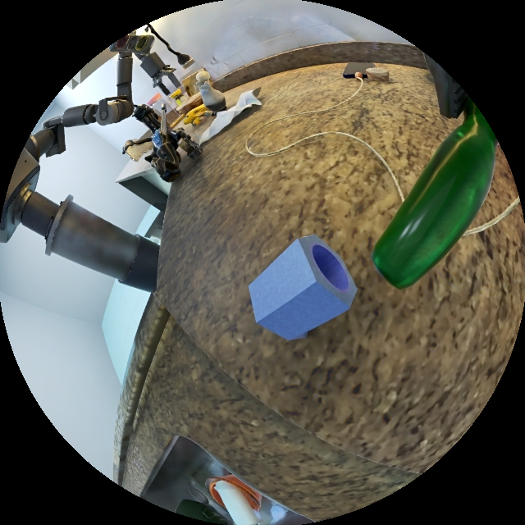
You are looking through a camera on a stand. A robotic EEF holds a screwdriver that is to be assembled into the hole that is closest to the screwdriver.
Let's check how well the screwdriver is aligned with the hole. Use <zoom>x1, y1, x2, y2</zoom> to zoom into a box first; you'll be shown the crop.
<zoom>205, 150, 525, 470</zoom>
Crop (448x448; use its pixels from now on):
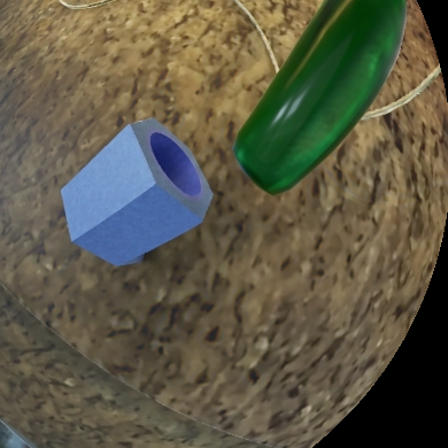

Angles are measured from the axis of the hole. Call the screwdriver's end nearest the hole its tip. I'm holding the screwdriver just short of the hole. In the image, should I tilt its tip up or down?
Up

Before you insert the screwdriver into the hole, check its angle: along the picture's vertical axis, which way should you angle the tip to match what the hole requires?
Up
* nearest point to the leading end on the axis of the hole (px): (222, 125)

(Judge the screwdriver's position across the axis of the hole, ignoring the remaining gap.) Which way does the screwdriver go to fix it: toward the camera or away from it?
Away from the camera, 11.5 mm.

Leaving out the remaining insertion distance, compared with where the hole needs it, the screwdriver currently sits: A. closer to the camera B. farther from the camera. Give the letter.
A
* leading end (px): (249, 176)
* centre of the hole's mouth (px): (177, 162)

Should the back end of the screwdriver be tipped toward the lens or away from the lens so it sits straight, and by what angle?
Toward the lens, 3°

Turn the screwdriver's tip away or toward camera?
away
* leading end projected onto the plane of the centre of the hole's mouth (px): (192, 214)
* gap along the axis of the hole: 18.6 mm
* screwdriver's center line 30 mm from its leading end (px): (327, 83)
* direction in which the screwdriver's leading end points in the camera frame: [-0.51, 0.70, 0.50]
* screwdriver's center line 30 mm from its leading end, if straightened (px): (342, 98)
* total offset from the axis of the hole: 18.9 mm
